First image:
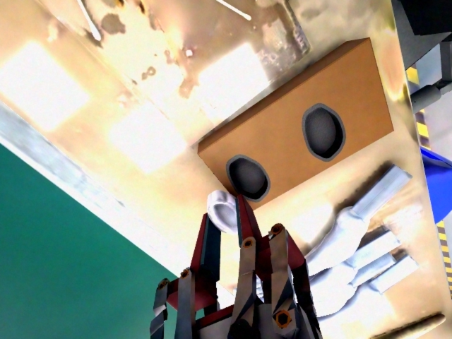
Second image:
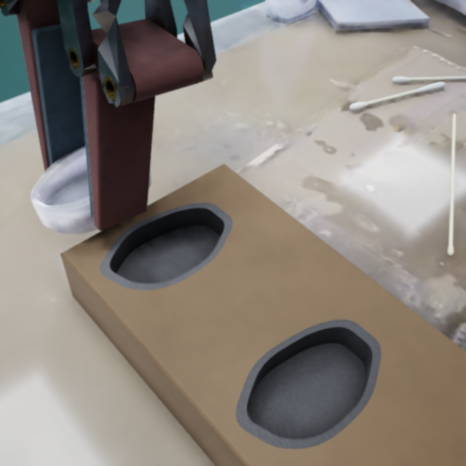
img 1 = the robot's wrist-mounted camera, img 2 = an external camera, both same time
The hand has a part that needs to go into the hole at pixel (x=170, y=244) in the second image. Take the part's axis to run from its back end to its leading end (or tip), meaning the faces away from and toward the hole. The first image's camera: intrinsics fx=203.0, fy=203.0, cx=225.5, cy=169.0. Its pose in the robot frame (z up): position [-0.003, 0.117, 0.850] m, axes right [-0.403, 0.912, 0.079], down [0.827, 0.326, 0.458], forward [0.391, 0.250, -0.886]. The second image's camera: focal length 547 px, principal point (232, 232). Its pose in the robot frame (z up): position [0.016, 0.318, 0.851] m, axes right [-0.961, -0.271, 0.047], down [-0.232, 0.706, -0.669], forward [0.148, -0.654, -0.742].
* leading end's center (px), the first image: (226, 207)
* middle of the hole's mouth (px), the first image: (249, 179)
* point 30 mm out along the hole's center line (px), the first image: (255, 198)
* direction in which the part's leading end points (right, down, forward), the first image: [-0.09, -0.50, 0.86]
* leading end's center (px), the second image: (99, 200)
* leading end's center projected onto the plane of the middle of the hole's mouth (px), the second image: (101, 210)
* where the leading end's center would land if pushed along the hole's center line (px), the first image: (226, 203)
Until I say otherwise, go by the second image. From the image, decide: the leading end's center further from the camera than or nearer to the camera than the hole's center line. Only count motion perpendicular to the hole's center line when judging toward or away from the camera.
further
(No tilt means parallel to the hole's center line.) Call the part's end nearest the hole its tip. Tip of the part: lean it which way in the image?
Left
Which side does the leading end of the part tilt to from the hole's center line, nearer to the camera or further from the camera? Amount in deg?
0.2° further
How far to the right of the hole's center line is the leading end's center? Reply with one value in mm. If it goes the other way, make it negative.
-25.3
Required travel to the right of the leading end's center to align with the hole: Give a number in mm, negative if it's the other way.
+25.3
